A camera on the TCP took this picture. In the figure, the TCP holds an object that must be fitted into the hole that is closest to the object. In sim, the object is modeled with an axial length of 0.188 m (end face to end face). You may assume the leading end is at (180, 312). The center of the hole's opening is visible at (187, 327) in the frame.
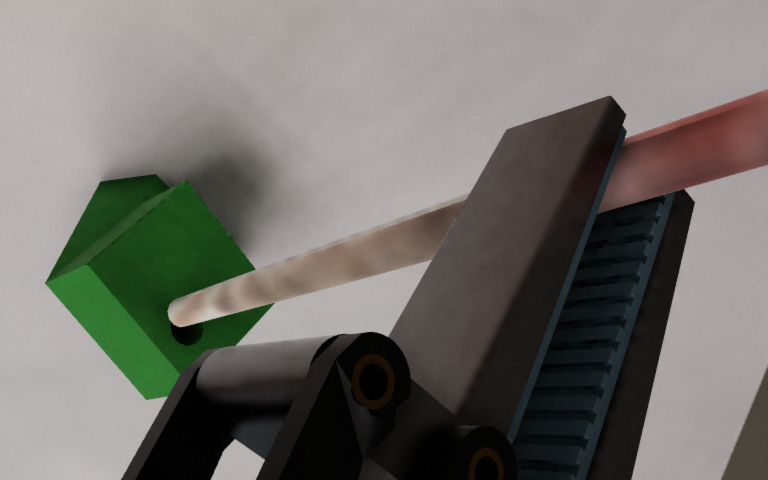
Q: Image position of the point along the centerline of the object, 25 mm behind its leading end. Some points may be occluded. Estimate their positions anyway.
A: (227, 298)
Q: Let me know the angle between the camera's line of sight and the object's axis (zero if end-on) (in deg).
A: 31
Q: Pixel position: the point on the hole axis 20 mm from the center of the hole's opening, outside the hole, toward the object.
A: (222, 317)
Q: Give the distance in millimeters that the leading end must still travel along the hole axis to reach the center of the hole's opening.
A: 6 mm
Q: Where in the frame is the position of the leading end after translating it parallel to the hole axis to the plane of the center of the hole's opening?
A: (171, 315)
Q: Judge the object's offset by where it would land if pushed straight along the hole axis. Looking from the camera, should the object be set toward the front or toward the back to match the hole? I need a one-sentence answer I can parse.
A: It should be set toward the back.
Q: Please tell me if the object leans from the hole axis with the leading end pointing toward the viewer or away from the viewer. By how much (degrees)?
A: 1° toward
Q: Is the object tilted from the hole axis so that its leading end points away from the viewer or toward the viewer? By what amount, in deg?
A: 1° toward
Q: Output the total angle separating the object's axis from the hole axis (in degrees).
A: 1
